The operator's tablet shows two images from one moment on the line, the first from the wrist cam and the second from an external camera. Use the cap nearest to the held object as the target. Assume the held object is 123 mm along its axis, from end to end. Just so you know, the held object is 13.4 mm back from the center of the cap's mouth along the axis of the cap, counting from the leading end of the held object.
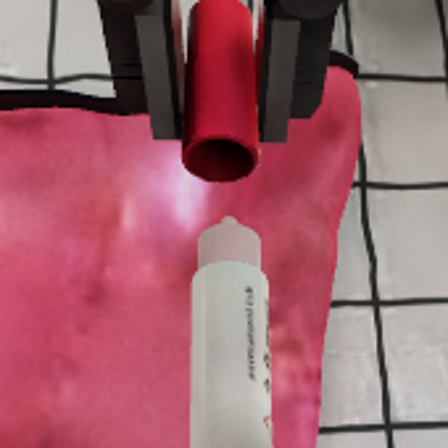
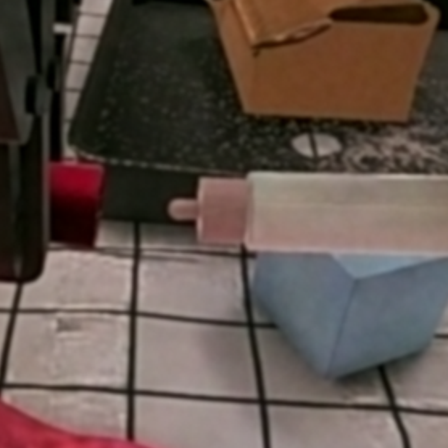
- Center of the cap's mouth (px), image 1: (220, 161)
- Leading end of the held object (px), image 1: (229, 218)
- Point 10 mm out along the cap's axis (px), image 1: (220, 202)
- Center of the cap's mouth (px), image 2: (99, 207)
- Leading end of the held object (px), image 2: (168, 208)
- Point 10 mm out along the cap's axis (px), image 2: (151, 212)
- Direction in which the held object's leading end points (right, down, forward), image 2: [-1.00, -0.03, 0.07]
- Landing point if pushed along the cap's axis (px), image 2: (100, 202)
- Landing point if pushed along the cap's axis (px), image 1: (228, 161)

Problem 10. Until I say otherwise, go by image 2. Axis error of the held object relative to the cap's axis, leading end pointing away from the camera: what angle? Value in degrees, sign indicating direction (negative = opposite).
2.5

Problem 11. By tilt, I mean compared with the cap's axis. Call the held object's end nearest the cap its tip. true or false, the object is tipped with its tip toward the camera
false

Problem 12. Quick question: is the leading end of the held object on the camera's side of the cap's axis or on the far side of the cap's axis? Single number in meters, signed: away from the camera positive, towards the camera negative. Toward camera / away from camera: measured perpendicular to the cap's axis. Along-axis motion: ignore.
0.002

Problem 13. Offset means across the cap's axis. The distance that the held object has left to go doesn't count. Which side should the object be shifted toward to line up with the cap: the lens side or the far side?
the lens side

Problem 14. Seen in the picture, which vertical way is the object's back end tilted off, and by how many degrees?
Up, 3.9°

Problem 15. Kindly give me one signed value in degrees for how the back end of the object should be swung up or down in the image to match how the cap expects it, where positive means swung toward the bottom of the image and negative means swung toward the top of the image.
+3.9°

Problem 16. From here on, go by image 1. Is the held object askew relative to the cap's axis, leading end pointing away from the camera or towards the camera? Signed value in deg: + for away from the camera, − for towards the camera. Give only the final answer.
4.6

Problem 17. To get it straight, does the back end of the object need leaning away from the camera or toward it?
Away from the camera

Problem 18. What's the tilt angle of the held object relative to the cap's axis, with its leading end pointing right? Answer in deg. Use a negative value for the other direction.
-0.4
